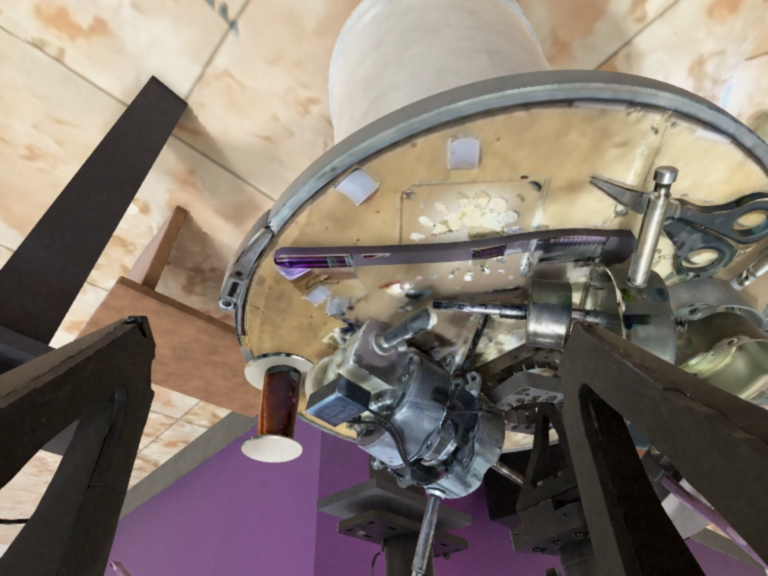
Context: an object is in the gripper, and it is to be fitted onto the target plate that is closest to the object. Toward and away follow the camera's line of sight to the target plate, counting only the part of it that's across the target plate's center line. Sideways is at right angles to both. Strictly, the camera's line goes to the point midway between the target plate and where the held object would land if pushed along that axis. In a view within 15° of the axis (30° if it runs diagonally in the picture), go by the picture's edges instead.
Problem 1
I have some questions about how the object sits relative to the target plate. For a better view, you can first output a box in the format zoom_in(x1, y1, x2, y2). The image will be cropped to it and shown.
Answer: zoom_in(430, 290, 660, 520)
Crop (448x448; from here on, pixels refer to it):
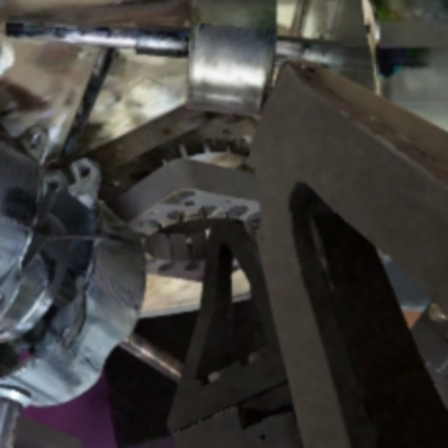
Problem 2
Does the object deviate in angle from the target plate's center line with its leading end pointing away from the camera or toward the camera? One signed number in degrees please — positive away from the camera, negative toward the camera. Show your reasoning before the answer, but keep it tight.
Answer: Leading end at [192, 212]
10 mm back along its center line: [197, 235]
If it were straight, that would be at [198, 234]
The difference has a component of 1.0 px away from the camera
At about 1.18 px/mm, that's 1.0 / 1.18 = 0.8 mm
Its tail end leans asin(0.8 / 10) = 5° that way, so its leading end points toward the camera
=> -5
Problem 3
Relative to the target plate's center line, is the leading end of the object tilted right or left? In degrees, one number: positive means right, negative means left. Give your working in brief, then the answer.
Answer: Leading end at [192, 212]
10 mm back along its center line: [197, 235]
If it were straight, that would be at [198, 234]
The difference has a component of 1.5 px left
At about 2.57 px/mm, that's 1.5 / 2.57 = 0.6 mm
Its tail end leans asin(0.6 / 10) = 3° that way, so its leading end points right
=> +3
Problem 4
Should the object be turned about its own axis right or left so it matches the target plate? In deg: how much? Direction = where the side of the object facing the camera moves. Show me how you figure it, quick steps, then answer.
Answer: Across its leading end, its midline runs from [116, 197] to [262, 226]
Matched to the target plate, that would run from [145, 183] to [234, 238]
So it's rolled about 23° left
=> 23° right
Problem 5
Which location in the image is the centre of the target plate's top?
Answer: [202, 182]
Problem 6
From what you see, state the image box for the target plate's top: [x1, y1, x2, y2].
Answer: [75, 104, 327, 245]
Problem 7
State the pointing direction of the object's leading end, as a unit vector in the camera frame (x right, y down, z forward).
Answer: [-0.02, -0.79, 0.62]
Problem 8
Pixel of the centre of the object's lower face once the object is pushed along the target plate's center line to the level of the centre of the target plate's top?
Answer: [185, 190]
